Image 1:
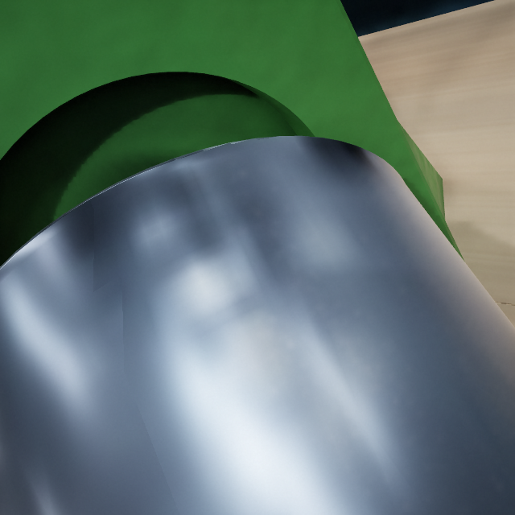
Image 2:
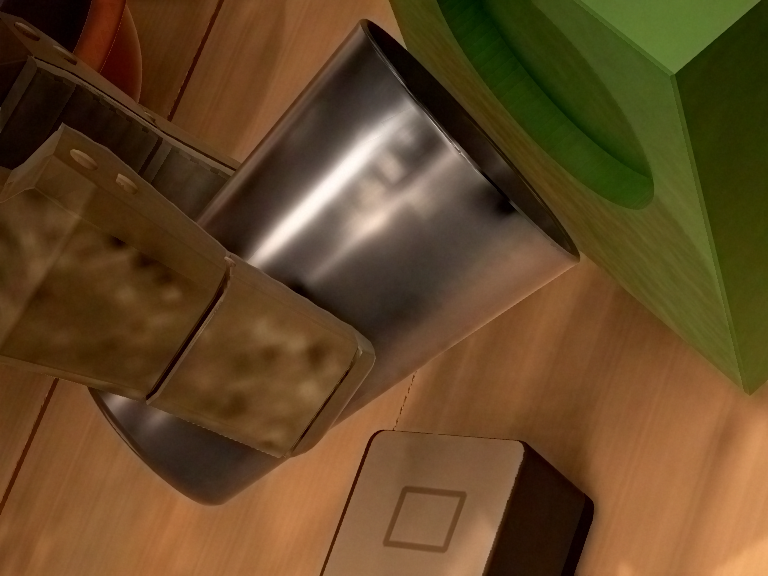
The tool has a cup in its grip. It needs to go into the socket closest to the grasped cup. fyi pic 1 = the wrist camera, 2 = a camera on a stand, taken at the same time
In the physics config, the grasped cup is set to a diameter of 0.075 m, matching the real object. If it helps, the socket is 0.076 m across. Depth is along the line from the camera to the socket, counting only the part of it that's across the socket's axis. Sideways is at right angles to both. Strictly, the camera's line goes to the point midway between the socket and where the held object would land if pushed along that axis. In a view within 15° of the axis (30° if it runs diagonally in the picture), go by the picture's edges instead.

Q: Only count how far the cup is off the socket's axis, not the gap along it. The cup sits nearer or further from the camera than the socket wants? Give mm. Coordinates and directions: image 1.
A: Further, 1 mm.

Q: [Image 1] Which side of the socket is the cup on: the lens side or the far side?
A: the far side

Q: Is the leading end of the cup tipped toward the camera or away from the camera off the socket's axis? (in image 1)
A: toward

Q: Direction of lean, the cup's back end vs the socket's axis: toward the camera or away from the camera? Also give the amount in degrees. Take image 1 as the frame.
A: away, 19.2°
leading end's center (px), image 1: (221, 333)
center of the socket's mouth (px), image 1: (186, 272)
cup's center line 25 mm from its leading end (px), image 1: (294, 481)
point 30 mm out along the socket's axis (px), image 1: (242, 366)
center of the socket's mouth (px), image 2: (539, 81)
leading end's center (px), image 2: (473, 138)
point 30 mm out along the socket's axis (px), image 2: (443, 163)
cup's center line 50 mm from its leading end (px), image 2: (313, 282)
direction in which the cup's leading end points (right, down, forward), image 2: [0.74, -0.66, -0.15]
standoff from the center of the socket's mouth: 20 mm
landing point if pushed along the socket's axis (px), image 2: (539, 82)
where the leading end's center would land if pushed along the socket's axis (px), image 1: (187, 275)
